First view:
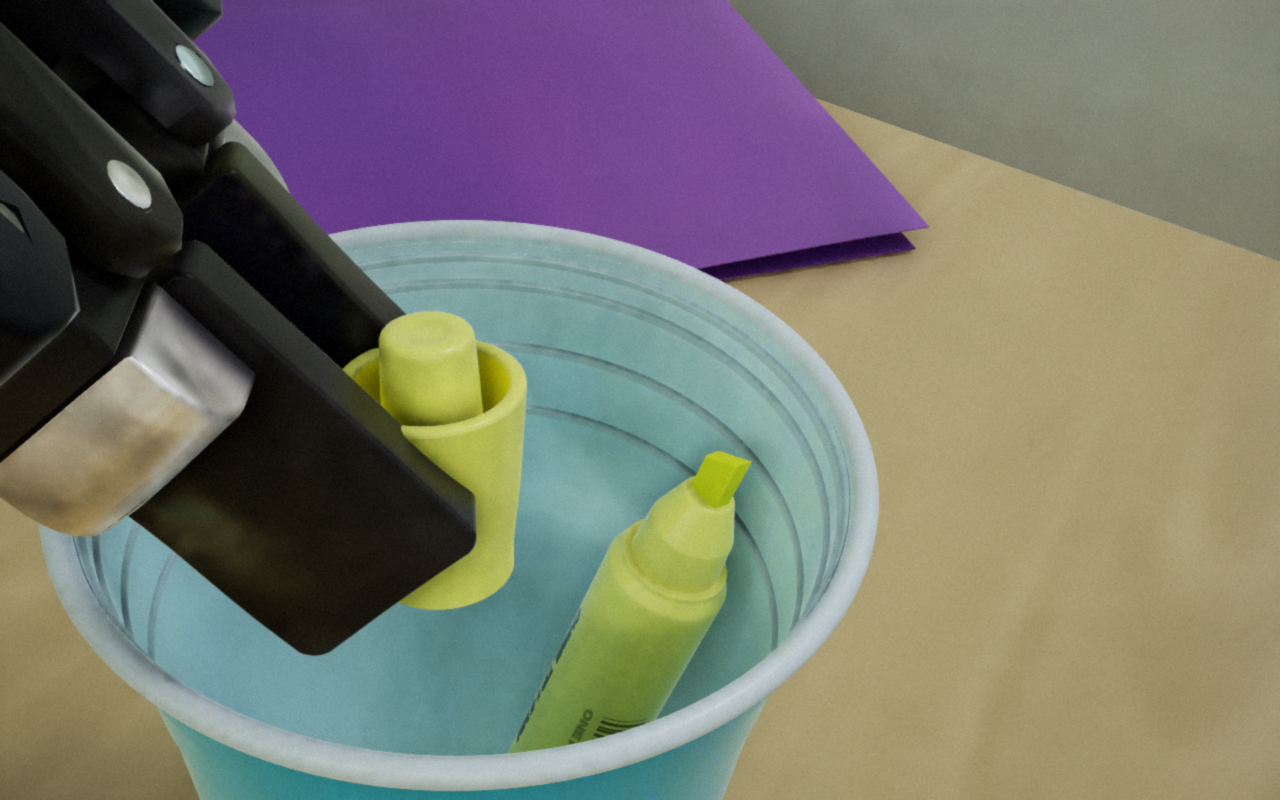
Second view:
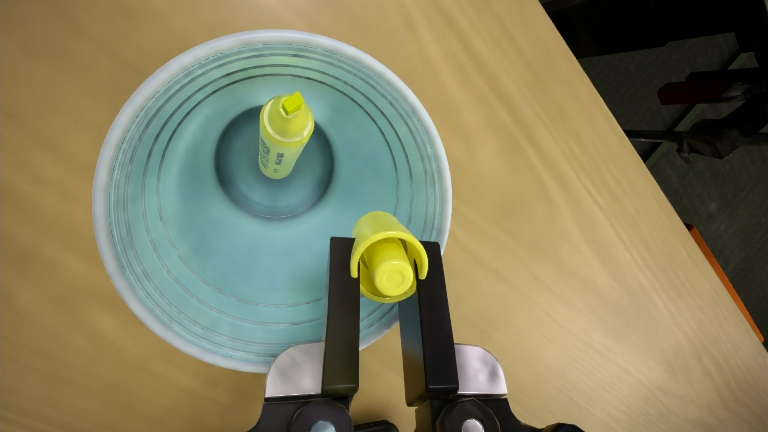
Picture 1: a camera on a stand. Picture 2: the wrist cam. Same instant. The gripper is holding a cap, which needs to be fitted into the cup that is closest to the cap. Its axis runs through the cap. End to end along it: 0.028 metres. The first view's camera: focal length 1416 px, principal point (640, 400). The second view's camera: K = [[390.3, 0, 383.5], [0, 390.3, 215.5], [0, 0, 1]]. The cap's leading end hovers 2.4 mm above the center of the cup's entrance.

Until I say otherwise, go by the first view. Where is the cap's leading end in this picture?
(443, 564)
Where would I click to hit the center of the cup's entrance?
(473, 434)
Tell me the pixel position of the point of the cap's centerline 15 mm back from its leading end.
(435, 444)
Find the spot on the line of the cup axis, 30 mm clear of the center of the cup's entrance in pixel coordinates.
(473, 220)
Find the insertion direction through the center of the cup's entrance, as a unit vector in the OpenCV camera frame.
[-0.08, 0.77, 0.64]
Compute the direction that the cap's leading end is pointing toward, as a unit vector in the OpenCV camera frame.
[-0.02, 0.85, 0.52]
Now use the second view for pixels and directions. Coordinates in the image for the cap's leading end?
(377, 235)
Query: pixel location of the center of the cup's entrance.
(295, 221)
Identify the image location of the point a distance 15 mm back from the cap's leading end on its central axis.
(385, 256)
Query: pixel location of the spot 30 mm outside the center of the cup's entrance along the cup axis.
(308, 261)
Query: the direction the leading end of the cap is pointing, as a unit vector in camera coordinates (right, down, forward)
[-0.15, -0.30, 0.94]
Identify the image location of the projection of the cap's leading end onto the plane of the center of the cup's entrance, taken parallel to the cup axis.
(375, 233)
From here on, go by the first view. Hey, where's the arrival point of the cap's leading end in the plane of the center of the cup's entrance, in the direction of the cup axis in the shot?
(443, 579)
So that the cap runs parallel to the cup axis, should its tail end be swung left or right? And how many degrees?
3° right
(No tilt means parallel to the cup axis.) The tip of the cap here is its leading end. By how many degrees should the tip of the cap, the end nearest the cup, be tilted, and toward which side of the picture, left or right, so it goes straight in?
3° to the left
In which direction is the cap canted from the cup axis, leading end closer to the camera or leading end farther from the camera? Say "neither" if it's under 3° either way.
Closer
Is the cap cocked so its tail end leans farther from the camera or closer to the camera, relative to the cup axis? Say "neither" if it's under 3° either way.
Farther
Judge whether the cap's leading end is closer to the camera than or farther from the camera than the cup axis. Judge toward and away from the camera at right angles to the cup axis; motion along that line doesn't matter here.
Closer
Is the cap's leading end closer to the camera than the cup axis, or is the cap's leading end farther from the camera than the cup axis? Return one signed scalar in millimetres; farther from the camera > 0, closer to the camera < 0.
-23.2
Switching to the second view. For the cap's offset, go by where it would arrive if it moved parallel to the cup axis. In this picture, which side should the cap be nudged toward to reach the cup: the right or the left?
It should be nudged toward the left.
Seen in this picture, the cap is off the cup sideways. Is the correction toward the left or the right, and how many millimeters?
Toward the left, 22.7 mm
